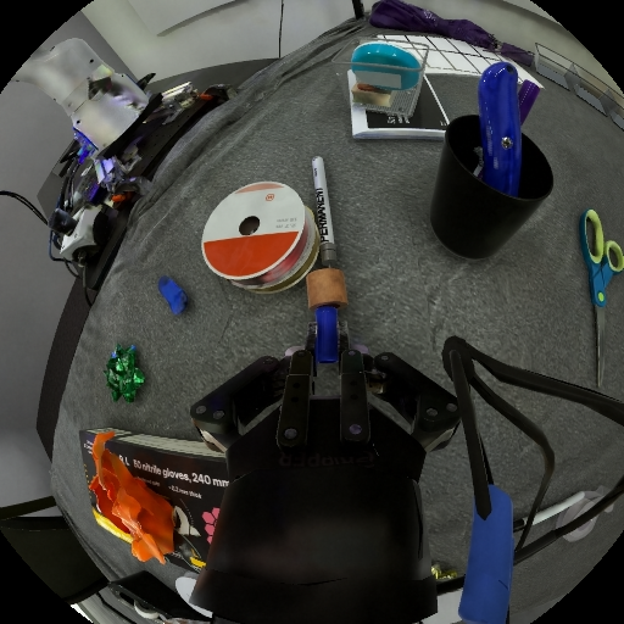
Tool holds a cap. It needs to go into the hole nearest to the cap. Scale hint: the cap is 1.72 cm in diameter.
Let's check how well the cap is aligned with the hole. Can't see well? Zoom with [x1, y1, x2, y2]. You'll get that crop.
[270, 280, 400, 410]
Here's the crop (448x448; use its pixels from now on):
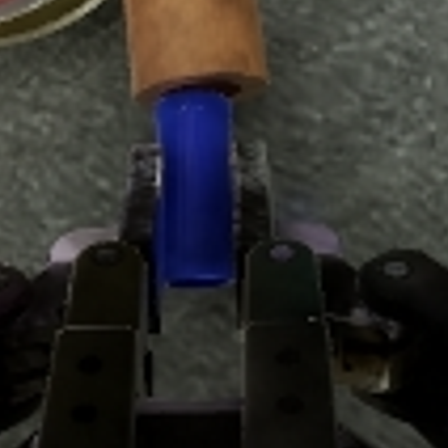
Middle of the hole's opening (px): [201, 93]
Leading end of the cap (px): [193, 102]
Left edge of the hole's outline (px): [160, 97]
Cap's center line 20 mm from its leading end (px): [196, 190]
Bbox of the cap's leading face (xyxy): [154, 89, 231, 115]
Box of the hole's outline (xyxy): [160, 81, 242, 104]
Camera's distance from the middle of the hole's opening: 20.1 cm
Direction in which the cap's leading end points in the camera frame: [-0.02, -0.94, 0.33]
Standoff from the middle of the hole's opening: 1 mm
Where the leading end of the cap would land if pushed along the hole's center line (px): [192, 96]
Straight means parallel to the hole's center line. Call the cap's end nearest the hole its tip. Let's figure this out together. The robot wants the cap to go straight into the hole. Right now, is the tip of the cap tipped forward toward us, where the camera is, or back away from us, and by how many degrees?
Back away from us, 5 degrees.
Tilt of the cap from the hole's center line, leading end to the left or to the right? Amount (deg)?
4 deg right
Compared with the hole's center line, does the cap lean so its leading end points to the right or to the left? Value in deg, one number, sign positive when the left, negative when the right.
-4
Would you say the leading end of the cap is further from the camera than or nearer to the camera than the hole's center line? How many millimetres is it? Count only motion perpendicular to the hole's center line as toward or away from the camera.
Hard to tell from this view: somewhere between 6 mm nearer and 10 mm further. A closer look or another angle would help.
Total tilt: 7 deg
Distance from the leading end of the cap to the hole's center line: 3 mm
